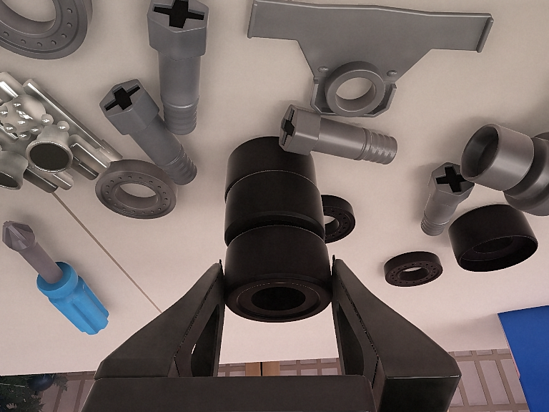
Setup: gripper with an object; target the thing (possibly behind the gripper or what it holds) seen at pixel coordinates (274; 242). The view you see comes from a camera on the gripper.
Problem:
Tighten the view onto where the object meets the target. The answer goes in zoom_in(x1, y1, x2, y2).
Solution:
zoom_in(170, 110, 380, 320)
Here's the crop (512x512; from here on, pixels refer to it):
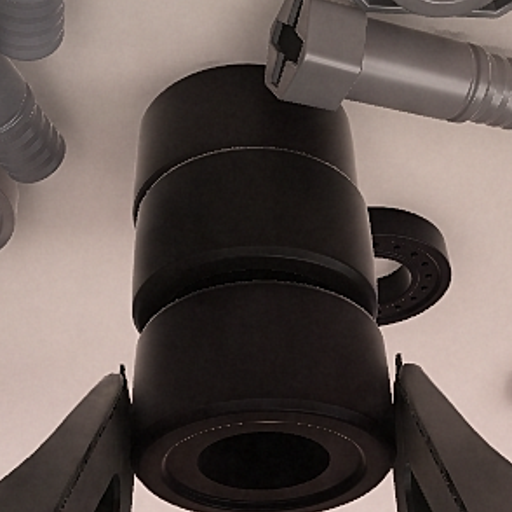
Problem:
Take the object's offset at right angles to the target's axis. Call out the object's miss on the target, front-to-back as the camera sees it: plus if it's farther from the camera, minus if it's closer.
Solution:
+3.7 mm
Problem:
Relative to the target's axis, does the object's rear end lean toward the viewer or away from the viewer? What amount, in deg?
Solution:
2 degrees toward
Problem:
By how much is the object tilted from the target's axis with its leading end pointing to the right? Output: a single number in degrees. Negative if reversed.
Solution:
0
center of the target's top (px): (254, 323)
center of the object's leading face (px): (260, 350)
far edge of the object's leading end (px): (261, 409)
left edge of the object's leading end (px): (136, 354)
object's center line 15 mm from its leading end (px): (262, 425)
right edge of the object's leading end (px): (383, 347)
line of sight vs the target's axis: 59 degrees
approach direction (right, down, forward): [-0.02, -0.80, 0.60]
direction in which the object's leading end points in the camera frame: [-0.02, -0.78, 0.62]
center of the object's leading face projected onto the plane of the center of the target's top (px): (259, 334)
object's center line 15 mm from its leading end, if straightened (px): (262, 426)
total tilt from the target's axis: 2 degrees
